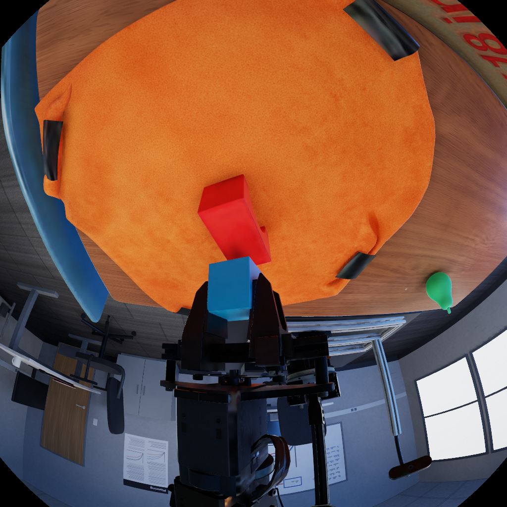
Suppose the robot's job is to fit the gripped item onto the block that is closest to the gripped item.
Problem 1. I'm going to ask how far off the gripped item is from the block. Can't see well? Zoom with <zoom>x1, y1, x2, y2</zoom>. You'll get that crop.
<zoom>130, 160, 330, 360</zoom>
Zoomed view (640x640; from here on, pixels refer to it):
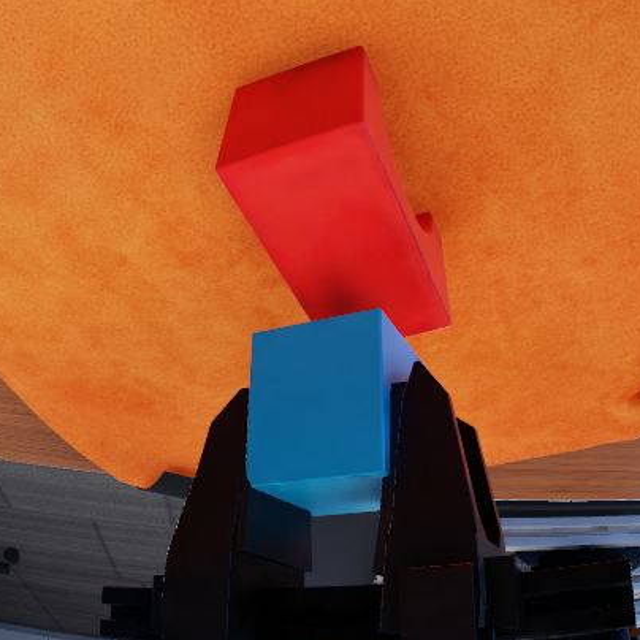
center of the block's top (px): x=344, y=256
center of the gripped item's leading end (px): x=343, y=350
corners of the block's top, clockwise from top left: x=212, y=169, x=363, y=120, x=453, y=328, x=332, y=357
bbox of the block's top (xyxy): [212, 120, 453, 357]
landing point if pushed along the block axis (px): x=343, y=294
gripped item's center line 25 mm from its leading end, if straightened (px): x=342, y=461
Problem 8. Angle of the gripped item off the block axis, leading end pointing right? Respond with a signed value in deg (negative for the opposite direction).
-1
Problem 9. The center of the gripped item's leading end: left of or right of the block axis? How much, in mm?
left, 0.1 mm
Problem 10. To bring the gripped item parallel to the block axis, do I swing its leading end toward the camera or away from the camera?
away
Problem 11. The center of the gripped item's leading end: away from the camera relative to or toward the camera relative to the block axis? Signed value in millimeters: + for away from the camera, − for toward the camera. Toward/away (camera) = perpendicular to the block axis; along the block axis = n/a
11.1
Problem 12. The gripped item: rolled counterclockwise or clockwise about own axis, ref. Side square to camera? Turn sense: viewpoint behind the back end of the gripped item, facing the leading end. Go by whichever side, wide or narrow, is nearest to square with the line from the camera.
counterclockwise
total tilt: 15°
